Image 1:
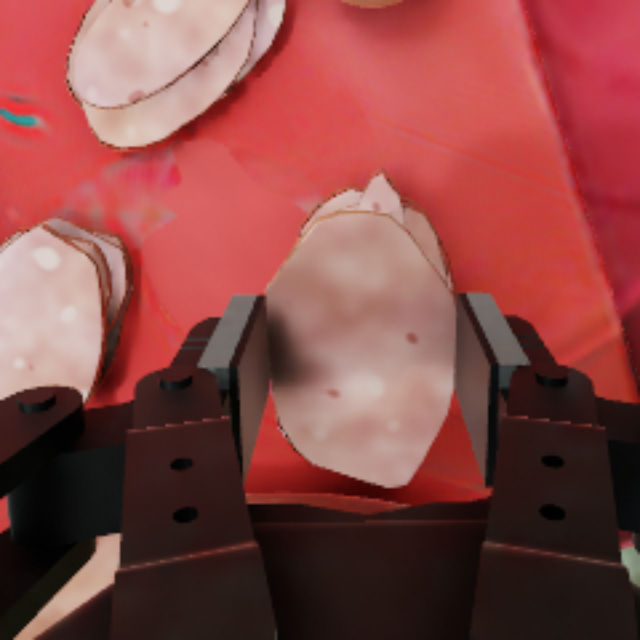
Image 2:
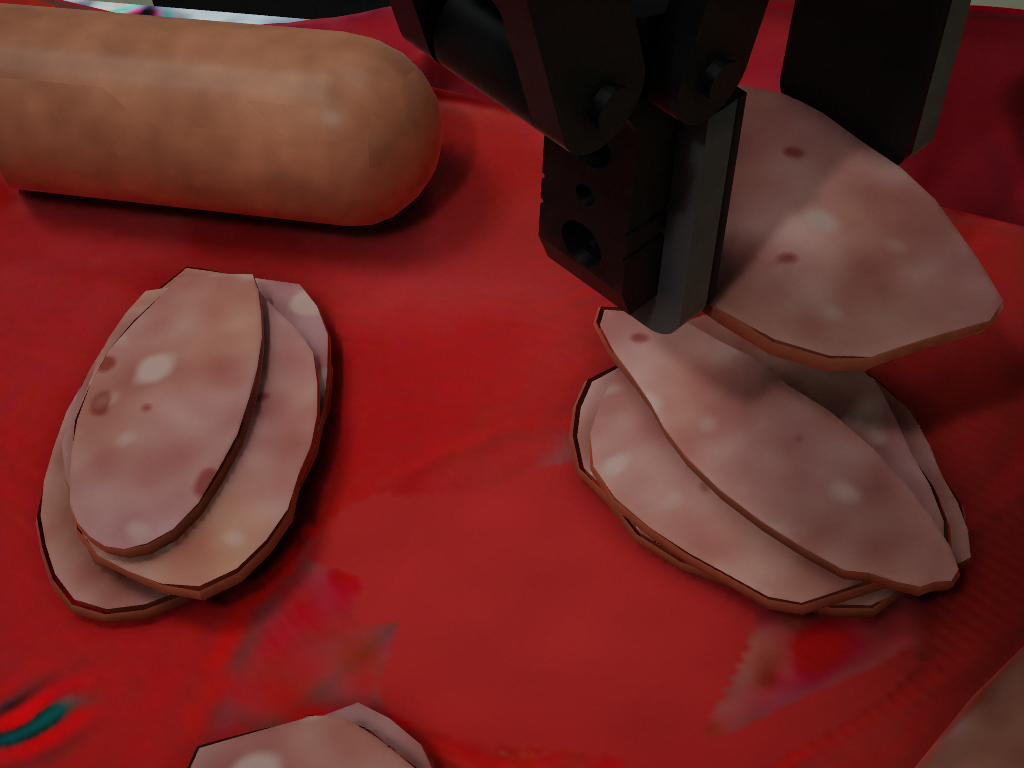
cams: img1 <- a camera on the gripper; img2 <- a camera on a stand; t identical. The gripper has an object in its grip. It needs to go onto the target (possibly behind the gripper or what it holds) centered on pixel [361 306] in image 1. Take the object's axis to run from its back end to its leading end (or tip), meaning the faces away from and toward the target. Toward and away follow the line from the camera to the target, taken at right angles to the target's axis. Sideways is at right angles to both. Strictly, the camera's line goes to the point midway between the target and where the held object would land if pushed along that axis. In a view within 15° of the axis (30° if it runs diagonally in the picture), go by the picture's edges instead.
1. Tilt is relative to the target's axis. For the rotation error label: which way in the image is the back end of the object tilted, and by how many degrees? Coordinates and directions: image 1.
Right, 9.8°

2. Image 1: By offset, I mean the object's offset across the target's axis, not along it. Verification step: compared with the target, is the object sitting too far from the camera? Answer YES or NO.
NO

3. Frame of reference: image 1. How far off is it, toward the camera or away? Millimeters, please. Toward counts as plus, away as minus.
+2 mm

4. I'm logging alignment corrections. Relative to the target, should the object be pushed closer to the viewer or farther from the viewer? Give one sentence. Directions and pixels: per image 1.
It should be pushed farther from the viewer.

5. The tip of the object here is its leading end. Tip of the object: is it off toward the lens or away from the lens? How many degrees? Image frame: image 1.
Toward the lens, 6.0°

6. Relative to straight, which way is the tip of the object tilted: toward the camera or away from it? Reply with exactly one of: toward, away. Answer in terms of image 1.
toward

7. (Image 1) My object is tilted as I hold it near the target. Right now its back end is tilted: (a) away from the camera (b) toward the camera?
a

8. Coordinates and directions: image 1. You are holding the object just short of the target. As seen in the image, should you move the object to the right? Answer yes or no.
No

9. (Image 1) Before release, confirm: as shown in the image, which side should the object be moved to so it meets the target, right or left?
Left
